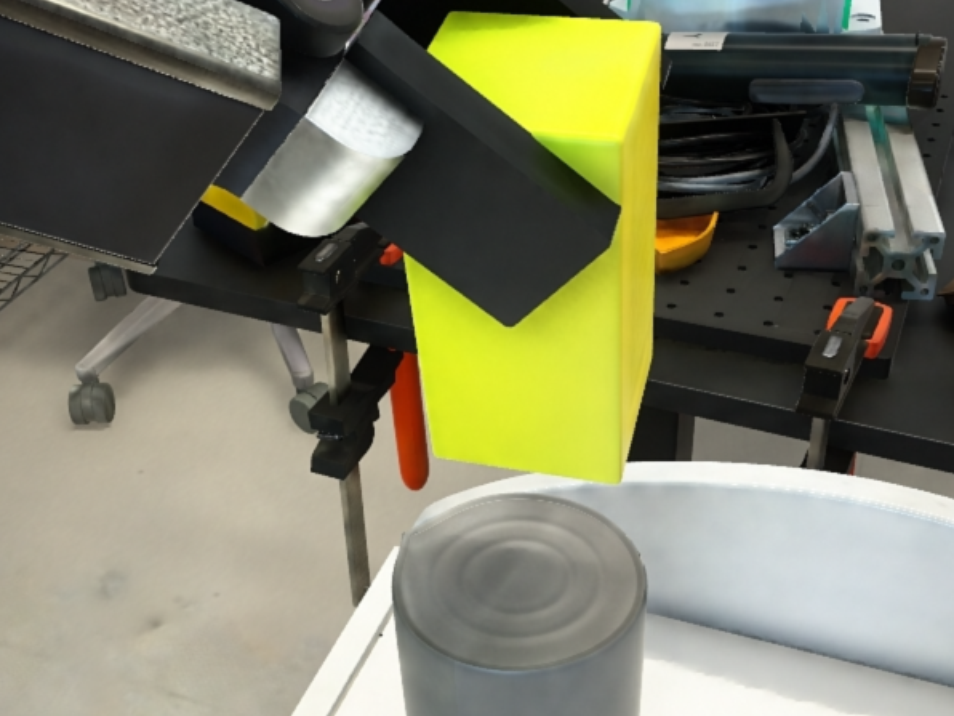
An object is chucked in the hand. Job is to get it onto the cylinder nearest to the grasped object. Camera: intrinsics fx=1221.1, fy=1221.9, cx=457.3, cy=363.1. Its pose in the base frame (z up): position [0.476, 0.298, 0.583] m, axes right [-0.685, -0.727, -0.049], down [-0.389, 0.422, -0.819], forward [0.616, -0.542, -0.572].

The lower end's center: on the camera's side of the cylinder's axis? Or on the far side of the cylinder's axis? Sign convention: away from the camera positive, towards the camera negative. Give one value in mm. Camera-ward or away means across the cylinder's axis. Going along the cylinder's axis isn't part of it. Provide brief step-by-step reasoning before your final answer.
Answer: Lower end at [545, 406], cylinder at [515, 573]
Gap along the axis ≈ 31.8 mm
Pushed straight on, it lands at [547, 552]
Its miss has a component of 20.2 px away from the camera
Scale that way ≈ 4.09 px/mm
Offset = 20.2 / 4.09 = 4.9 mm
So: 4.9

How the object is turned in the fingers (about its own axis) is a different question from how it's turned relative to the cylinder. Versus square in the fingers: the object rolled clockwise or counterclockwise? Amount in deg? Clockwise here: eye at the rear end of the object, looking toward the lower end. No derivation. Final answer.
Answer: 0 degrees

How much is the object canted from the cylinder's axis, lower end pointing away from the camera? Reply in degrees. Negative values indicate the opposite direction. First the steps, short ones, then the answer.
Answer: If it were straight, the object would be seen about 53° from end-on
It's seen about 45° from end-on
Its rear end leans 53 - 45 = 8° towards the camera, so its lower end points away from the camera
So: 8

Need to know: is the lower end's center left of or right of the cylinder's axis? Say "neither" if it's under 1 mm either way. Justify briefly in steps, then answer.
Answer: Lower end at [545, 406], cylinder at [515, 573]
Gap along the axis ≈ 31.8 mm
Pushed straight on, it lands at [547, 552]
Its miss has a component of 32.8 px right
Scale that way ≈ 5.8 px/mm
Offset = 32.8 / 5.8 = 5.7 mm
So: right

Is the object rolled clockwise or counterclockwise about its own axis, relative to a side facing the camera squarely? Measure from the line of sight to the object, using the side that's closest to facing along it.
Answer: clockwise

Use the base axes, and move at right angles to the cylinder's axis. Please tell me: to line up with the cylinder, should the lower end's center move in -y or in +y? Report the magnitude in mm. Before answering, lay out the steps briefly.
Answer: Move right ≈ -5.7 mm, along [-0.71, -0.70, 0.00]
Move away from the camera ≈ -4.9 mm, along [0.70, -0.71, 0.00]
y: -5.7 × -0.7 + -4.9 × -0.71 = 7.5 mm
So: 7.5 mm +y

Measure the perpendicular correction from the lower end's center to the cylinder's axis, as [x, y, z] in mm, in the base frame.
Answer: [0.6, 7.5, 0.0]

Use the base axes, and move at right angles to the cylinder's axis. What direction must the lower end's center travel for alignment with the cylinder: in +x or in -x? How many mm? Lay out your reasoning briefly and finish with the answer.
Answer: Move right ≈ -5.7 mm, along [-0.71, -0.70, 0.00]
Move away from the camera ≈ -4.9 mm, along [0.70, -0.71, 0.00]
x: -5.7 × -0.71 + -4.9 × 0.7 = 0.6 mm
So: 0.6 mm +x

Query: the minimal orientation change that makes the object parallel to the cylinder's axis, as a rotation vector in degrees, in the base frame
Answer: [7, 4, 0]
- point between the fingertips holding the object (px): [599, 193]
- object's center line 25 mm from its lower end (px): [539, 285]
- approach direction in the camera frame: [0.05, 0.82, 0.57]
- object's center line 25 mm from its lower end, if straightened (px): [544, 271]
